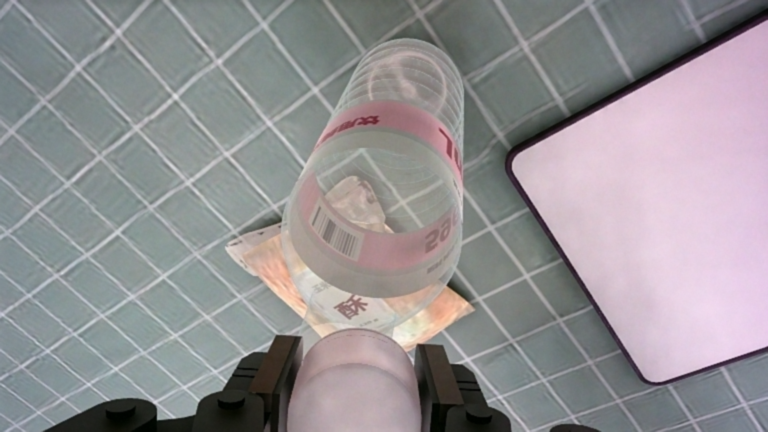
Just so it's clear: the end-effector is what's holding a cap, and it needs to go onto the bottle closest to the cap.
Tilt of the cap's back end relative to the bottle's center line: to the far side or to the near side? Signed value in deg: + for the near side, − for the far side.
22
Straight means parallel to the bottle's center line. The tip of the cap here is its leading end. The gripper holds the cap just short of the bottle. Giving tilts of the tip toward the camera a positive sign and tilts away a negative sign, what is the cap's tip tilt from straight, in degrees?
-22°
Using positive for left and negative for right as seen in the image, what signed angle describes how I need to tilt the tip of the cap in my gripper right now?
-3°
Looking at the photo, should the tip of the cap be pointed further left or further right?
It should be pointed further right.
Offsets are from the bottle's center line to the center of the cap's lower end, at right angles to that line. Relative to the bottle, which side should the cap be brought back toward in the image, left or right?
Left
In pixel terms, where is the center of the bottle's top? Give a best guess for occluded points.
(340,359)
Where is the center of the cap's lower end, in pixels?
(356,383)
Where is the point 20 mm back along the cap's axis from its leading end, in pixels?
(354,423)
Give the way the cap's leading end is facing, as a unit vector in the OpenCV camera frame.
[-0.02, -0.18, 0.98]
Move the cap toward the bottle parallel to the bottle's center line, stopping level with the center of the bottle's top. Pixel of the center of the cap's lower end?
(360,363)
